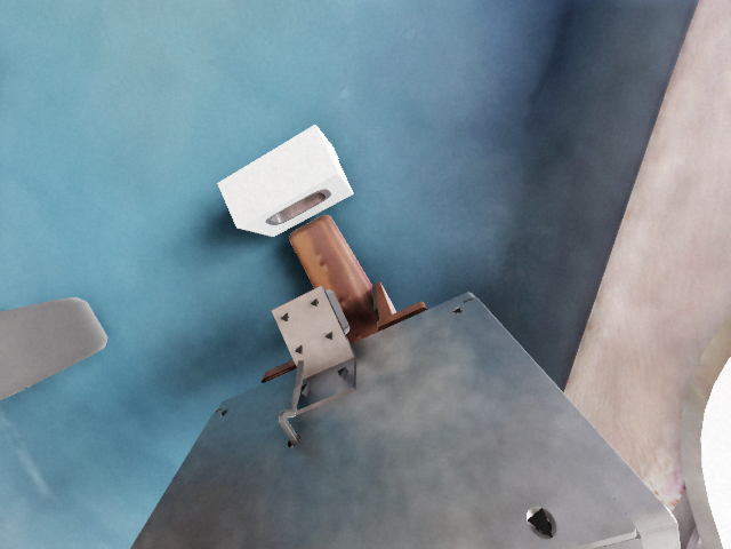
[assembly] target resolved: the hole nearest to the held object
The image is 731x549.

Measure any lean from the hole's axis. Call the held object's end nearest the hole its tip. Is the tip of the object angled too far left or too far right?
Too far left
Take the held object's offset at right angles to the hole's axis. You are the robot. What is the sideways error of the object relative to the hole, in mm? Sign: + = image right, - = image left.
+1 mm
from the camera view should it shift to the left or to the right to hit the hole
to the left
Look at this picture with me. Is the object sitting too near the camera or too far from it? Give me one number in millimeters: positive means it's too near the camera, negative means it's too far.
-25 mm
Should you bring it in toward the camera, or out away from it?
In toward the camera
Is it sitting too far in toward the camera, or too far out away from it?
Too far out away from it
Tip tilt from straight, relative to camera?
11° toward the camera.
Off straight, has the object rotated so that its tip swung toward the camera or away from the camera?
Toward the camera
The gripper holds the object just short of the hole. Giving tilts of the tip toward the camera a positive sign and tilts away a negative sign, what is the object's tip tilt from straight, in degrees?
+11°
